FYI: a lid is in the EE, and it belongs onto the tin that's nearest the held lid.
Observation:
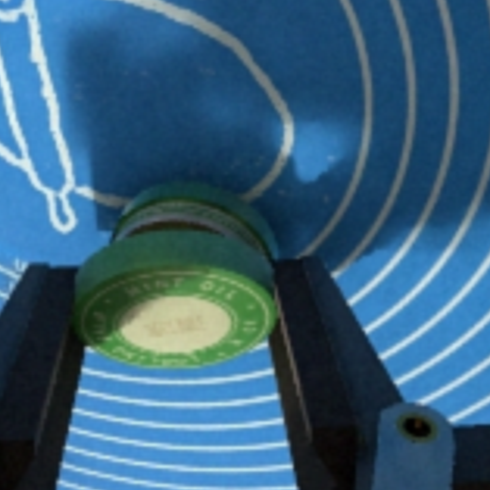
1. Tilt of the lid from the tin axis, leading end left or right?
left
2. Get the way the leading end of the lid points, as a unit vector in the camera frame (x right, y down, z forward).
[-0.04, -0.66, 0.75]
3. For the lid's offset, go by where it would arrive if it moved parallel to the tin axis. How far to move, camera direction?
8 mm away from the camera.
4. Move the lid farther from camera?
Yes
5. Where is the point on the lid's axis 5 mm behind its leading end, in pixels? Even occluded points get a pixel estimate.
(175, 309)
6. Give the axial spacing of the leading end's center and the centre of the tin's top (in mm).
11 mm
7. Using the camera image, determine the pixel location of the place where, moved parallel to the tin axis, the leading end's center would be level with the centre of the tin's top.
(186, 258)
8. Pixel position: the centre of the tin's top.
(185, 284)
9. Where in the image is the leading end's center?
(175, 289)
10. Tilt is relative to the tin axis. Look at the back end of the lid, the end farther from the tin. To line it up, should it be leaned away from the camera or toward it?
Toward it
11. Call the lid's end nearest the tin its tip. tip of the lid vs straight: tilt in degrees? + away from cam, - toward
-13°
